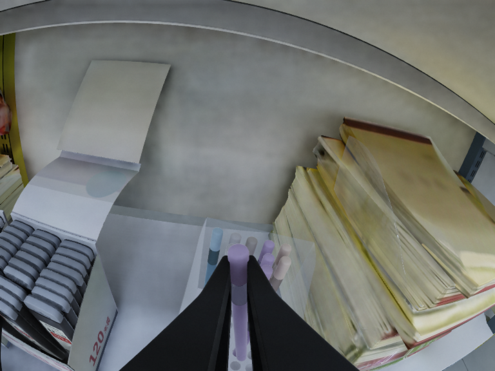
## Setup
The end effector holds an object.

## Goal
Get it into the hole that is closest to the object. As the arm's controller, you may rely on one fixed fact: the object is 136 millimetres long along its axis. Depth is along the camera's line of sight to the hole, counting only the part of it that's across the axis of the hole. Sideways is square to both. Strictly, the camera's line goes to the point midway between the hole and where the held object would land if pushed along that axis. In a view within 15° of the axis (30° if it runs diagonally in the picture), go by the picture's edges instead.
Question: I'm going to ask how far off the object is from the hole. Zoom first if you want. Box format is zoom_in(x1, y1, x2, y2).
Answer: zoom_in(190, 271, 290, 371)
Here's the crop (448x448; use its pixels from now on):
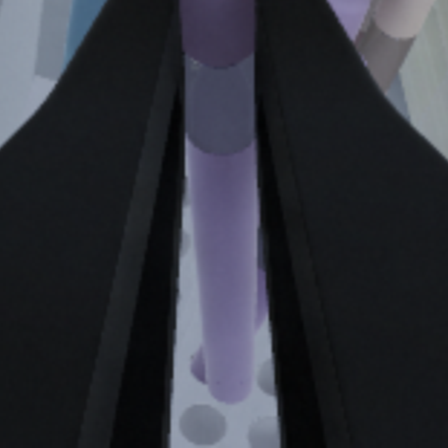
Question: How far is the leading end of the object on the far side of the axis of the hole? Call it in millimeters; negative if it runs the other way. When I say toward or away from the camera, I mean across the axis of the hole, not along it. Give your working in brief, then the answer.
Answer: Lower end at (230, 385), hole at (203, 424)
Gap along the axis ≈ 18.0 mm
Pushed straight in, it lands at (213, 412)
Its miss has a component of 15.1 px further from the camera
Scale that way ≈ 4.49 px/mm
Offset = 15.1 / 4.49 = 3.4 mm
Answer: 3.4
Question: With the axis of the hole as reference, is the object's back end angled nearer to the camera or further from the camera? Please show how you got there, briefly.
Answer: Lower end at (230, 385)
50 mm back along its center line: (227, 286)
If it were straight, that would be at (294, 282)
The difference has a component of 32.1 px nearer to the camera
At about 5.76 px/mm, that's 32.1 / 5.76 = 5.6 mm
Its back end leans asin(5.6 / 50) = 6° that way, so its lower end points further from the camera
Answer: nearer
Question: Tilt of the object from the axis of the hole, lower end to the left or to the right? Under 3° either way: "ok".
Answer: right
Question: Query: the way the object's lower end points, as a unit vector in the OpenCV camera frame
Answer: [-0.01, 0.85, 0.53]
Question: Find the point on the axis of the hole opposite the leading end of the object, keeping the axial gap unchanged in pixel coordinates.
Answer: (220, 398)
